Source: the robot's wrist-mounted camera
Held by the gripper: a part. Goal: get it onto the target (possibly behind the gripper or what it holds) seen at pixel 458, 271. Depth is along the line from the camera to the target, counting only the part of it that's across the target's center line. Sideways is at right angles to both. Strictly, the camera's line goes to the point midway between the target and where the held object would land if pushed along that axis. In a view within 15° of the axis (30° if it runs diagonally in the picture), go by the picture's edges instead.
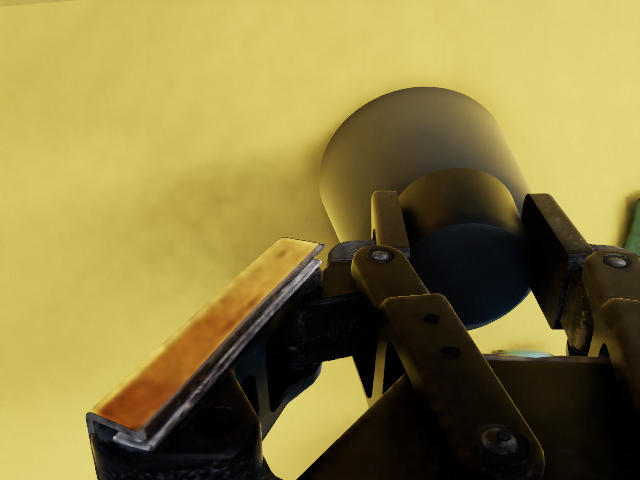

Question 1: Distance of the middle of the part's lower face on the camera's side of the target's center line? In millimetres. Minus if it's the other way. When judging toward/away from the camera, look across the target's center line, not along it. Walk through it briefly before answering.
Leading end at (451, 221), target at (458, 271)
Gap along the axis ≈ 6.0 mm
Pushed straight on, it lands at (446, 211)
Its miss has a component of 60.5 px towards the camera
Scale that way ≈ 2.42 px/mm
Offset = 60.5 / 2.42 = 25.0 mm
Final answer: 25.0
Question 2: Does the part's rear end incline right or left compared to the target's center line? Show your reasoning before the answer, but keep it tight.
Leading end at (451, 221)
20 mm back along its center line: (461, 263)
If it were straight, that would be at (470, 261)
The difference has a component of 9.4 px left
At about 3.72 px/mm, that's 9.4 / 3.72 = 2.5 mm
Its rear end leans asin(2.5 / 20) = 7° that way, so its leading end points right
Final answer: left
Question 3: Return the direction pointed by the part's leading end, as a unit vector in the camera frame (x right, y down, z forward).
[0.04, -0.60, 0.80]
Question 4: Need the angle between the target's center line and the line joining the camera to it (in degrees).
42 degrees
